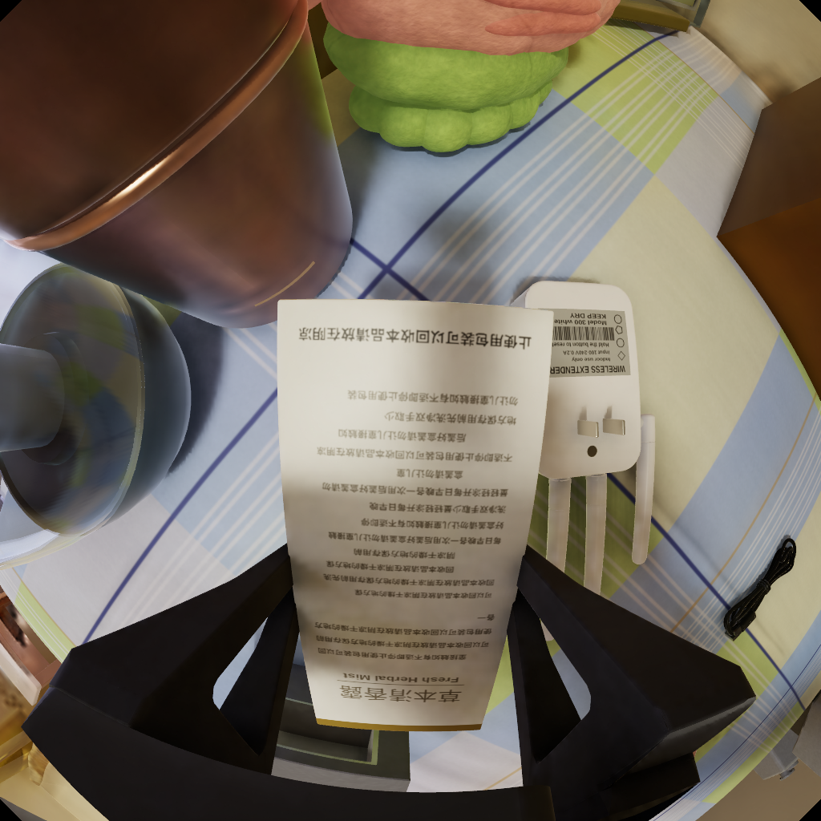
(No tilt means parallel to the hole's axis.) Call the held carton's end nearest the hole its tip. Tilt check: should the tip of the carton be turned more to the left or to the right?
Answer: left
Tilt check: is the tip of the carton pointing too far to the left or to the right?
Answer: right
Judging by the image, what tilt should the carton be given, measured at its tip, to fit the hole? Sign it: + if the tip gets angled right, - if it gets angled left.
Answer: -8°
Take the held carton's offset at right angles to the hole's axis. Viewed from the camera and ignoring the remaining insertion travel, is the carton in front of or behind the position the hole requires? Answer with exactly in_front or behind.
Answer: in_front
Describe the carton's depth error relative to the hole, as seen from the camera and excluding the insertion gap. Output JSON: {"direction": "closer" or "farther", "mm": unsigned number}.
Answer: {"direction": "closer", "mm": 16}
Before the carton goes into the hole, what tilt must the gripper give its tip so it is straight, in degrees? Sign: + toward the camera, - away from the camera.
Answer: +11°
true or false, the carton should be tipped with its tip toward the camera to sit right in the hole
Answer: true
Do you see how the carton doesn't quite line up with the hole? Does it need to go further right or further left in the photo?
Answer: It needs to go further left.
